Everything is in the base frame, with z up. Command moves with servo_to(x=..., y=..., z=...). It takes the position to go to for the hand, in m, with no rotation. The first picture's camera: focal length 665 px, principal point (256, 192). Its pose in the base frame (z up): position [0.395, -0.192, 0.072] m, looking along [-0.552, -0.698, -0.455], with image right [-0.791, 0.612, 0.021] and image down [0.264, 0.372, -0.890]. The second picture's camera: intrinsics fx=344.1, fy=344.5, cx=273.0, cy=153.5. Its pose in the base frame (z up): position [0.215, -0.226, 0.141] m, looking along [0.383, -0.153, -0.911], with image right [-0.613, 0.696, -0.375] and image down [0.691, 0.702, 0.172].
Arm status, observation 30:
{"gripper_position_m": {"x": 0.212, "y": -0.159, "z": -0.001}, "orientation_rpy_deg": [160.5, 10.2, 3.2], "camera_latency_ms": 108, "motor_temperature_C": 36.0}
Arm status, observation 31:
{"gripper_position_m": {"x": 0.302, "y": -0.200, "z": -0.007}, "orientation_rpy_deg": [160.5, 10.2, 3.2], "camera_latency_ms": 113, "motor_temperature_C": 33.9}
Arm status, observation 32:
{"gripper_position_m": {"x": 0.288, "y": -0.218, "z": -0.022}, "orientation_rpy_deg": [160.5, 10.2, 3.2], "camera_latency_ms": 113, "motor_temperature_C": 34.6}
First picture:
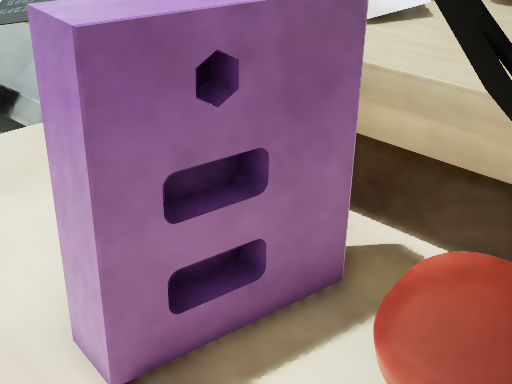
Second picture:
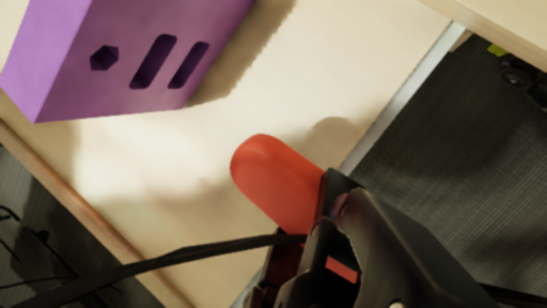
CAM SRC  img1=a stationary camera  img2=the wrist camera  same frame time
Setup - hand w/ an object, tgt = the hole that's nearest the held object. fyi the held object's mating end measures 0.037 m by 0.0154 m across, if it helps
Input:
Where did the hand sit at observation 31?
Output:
{"x": 0.302, "y": -0.200, "z": -0.007}

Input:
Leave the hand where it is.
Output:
servo_to(x=0.288, y=-0.218, z=-0.022)

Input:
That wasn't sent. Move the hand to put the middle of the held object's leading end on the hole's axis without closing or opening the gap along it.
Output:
servo_to(x=0.288, y=-0.218, z=-0.022)
